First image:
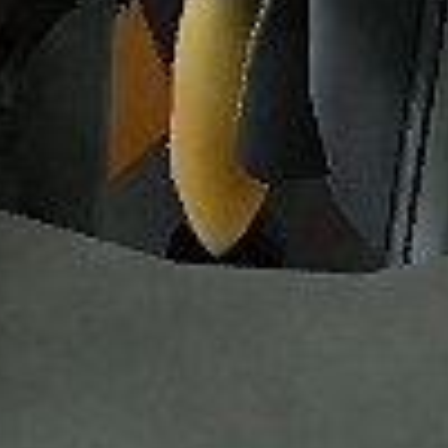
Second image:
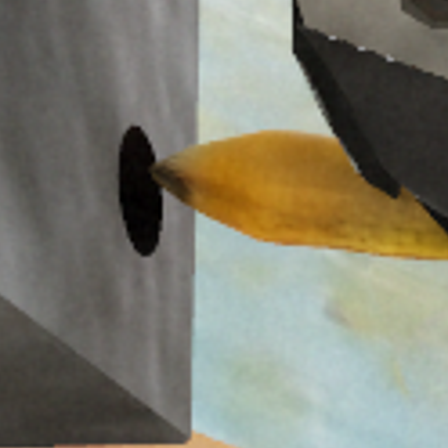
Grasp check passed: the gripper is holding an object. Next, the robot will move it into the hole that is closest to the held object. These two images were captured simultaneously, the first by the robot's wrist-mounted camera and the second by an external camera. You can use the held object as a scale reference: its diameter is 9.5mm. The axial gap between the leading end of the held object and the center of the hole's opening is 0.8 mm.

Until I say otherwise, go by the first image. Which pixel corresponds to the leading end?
[217, 256]
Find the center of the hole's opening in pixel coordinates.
[226, 248]
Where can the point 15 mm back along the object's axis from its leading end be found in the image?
[224, 129]
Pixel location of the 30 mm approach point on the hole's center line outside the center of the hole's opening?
[176, 22]
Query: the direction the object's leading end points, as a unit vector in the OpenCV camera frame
[-0.06, 0.83, 0.55]
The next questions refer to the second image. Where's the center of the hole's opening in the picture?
[140, 190]
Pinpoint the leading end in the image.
[148, 170]
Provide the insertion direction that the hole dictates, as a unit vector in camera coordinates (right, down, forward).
[-0.91, 0.13, 0.39]
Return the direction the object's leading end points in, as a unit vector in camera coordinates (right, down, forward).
[-0.86, -0.07, 0.50]
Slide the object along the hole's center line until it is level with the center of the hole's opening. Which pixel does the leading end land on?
[139, 171]
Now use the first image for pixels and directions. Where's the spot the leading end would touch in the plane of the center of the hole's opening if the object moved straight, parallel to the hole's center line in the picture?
[218, 262]
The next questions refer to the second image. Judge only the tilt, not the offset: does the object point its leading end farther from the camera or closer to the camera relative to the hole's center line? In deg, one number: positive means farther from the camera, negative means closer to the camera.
7
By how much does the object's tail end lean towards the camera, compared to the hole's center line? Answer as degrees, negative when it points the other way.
7
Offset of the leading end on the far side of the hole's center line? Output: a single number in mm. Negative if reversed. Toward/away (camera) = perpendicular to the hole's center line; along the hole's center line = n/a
0.1
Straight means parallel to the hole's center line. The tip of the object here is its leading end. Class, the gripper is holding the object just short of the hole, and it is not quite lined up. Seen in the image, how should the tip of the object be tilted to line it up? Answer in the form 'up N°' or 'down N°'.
down 12°
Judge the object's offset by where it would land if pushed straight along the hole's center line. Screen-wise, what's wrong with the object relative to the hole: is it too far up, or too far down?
It's too far up on the screen.
